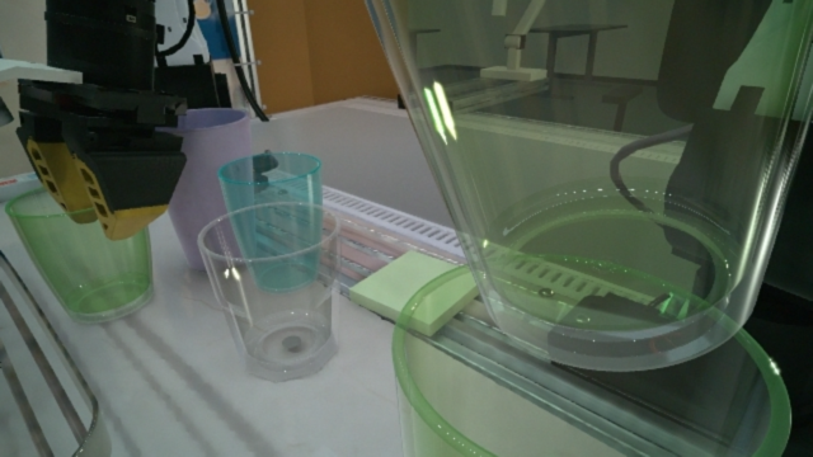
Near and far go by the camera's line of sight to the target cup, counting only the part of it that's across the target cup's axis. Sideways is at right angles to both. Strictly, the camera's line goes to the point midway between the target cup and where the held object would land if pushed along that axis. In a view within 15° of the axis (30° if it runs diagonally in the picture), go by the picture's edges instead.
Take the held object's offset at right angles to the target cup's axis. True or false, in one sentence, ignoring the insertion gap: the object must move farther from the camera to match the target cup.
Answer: False, it must not move farther from the camera.
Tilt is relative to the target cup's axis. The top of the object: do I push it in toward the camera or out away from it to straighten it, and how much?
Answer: Out away from the camera, 11 degrees
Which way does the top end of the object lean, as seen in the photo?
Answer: Left
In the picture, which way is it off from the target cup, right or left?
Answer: right
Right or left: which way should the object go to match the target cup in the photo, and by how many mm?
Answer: Left, 5.5 mm
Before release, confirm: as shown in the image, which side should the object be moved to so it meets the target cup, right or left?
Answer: Left
